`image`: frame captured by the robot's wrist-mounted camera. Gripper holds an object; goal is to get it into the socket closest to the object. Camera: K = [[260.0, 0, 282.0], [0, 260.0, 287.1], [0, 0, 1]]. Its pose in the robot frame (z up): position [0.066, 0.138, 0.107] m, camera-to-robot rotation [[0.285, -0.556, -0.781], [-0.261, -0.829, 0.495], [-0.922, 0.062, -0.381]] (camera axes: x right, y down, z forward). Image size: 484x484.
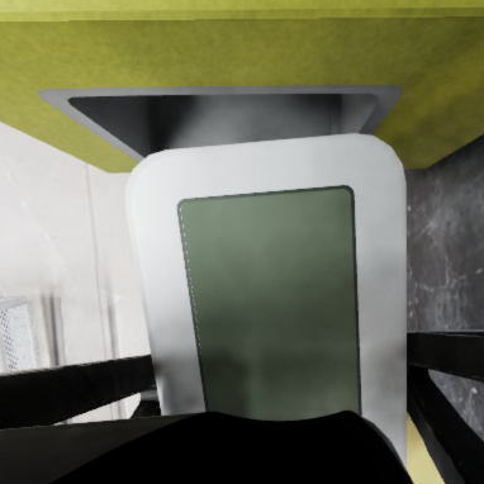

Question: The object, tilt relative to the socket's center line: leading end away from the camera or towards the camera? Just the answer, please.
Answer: Towards
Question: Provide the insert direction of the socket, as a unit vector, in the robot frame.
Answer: [0.64, 0.76, 0.00]
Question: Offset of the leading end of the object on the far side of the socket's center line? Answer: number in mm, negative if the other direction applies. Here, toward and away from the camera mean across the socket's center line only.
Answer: 1.0
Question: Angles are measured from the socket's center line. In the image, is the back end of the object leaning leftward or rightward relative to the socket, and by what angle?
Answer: Rightward, 4.0°
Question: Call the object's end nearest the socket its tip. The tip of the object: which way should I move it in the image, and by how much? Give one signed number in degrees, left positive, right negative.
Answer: -4.0°
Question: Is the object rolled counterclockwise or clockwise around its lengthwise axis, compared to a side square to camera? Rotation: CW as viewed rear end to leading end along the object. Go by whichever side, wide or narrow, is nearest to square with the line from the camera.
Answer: Counterclockwise
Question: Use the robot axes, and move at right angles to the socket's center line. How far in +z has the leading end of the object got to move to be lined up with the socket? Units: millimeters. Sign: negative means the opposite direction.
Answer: 8.4
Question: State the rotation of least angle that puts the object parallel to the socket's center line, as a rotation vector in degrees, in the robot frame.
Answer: [-3, 3, 1]
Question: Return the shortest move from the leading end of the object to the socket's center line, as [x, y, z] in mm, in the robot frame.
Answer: [-1.1, 1.0, 8.4]
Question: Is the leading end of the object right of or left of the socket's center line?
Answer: Right
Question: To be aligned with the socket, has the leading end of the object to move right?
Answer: No
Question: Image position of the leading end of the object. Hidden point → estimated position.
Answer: (265, 164)
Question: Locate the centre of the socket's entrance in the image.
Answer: (238, 139)
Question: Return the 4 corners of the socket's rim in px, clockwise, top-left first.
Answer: (58, 96), (384, 92), (339, 163), (155, 165)
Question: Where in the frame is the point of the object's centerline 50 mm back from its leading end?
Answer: (277, 310)
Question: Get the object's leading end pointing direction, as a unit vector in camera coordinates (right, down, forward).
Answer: [-0.08, -0.98, -0.17]
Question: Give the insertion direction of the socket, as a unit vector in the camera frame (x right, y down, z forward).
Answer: [-0.02, -0.99, -0.12]
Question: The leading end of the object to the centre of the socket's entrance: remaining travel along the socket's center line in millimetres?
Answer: 7.3 mm
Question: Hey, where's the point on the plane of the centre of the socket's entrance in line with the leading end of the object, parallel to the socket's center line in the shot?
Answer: (264, 141)
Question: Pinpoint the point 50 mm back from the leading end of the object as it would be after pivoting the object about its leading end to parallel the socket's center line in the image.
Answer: (268, 312)
